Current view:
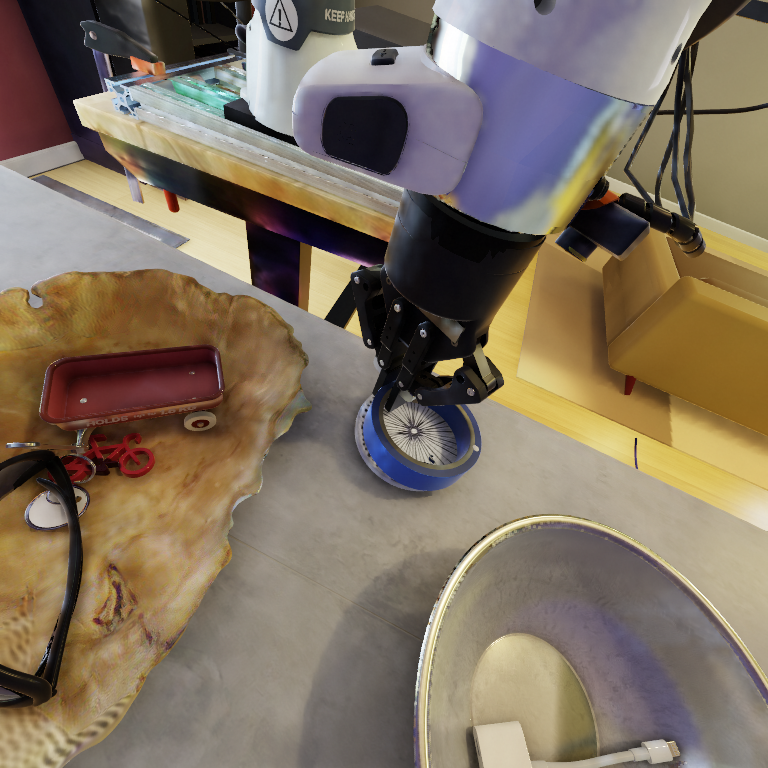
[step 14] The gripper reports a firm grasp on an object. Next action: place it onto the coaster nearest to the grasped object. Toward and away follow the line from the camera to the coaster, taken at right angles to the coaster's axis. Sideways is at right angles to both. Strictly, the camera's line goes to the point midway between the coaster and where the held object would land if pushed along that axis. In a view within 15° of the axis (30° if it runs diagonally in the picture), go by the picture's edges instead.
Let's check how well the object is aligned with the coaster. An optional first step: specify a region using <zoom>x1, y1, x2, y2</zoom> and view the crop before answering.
<zoom>280, 350, 520, 590</zoom>
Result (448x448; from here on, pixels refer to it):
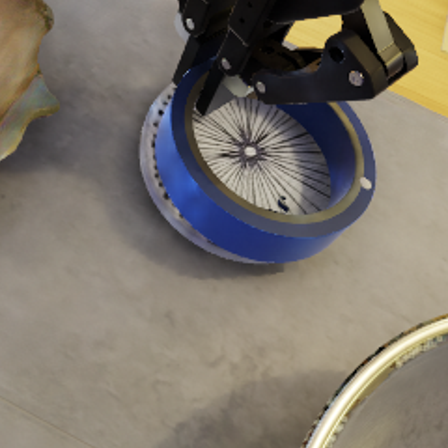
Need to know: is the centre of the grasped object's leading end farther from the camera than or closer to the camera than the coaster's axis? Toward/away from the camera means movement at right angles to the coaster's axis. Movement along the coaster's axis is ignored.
closer
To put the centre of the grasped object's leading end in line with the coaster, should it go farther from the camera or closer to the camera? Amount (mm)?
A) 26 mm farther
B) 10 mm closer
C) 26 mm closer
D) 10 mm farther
D
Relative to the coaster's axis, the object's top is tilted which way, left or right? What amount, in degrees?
3 degrees right
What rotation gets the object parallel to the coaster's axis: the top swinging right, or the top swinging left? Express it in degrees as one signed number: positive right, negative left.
-3
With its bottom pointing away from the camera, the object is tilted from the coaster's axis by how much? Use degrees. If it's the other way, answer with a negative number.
-5
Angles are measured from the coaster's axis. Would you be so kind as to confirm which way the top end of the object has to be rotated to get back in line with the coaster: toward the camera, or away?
Toward
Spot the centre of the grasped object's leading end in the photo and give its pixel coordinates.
(255, 163)
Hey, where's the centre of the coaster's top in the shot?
(249, 151)
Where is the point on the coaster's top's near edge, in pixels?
(197, 238)
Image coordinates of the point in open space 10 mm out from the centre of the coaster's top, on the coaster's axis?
(255, 141)
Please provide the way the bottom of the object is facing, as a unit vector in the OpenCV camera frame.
[-0.30, 0.62, 0.72]
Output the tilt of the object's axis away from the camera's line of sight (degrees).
39
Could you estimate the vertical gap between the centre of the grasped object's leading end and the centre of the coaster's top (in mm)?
9
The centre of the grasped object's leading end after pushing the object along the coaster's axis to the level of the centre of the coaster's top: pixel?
(249, 173)
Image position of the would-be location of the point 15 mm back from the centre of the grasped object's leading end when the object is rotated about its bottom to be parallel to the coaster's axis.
(265, 147)
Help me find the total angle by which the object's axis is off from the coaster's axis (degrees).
6
